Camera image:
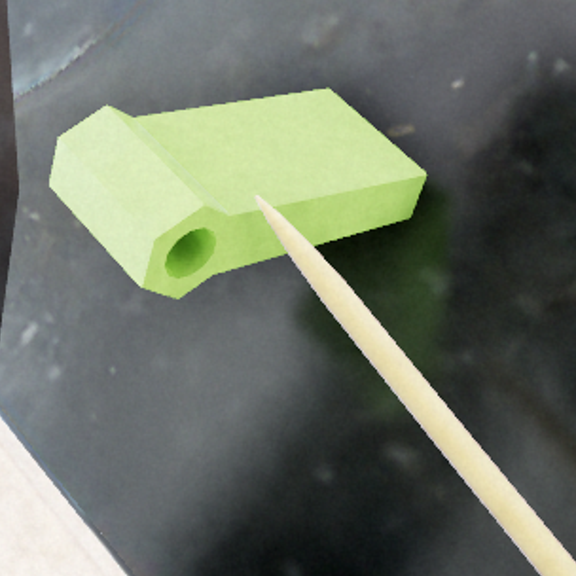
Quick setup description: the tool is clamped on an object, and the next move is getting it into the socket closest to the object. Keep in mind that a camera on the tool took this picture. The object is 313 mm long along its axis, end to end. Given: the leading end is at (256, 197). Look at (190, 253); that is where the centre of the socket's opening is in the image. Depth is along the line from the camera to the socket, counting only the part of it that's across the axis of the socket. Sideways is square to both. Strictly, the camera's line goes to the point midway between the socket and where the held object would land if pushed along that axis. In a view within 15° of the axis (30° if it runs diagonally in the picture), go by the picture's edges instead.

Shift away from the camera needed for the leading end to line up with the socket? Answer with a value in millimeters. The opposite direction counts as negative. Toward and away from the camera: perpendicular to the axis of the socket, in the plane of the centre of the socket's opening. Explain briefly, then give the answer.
Leading end at (256, 197), socket at (190, 253)
Gap along the axis ≈ 6.5 mm
Pushed straight in, it lands at (231, 172)
Its miss has a component of 29.2 px closer to the camera
Scale that way ≈ 3.89 px/mm
Offset = 29.2 / 3.89 = 7.5 mm
Final answer: 7.5
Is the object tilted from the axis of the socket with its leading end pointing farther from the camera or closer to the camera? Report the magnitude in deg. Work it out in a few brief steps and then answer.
If it were straight, the object would be seen about 55° from end-on
It's seen about 51° from end-on
Its back end leans 55 - 51 = 4° closer to the camera, so its leading end points farther from the camera
Final answer: 4 degrees farther
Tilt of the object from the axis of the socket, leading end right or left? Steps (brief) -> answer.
Leading end at (256, 197)
50 mm back along its center line: (452, 430)
If it were straight, that would be at (481, 417)
The difference has a component of 30.7 px left
At about 7.77 px/mm, that's 30.7 / 7.77 = 4.0 mm
Its back end leans asin(4.0 / 50) = 5° that way, so its leading end points right
Final answer: right
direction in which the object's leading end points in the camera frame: [-0.49, -0.64, 0.58]
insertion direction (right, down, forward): [-0.58, -0.61, 0.54]
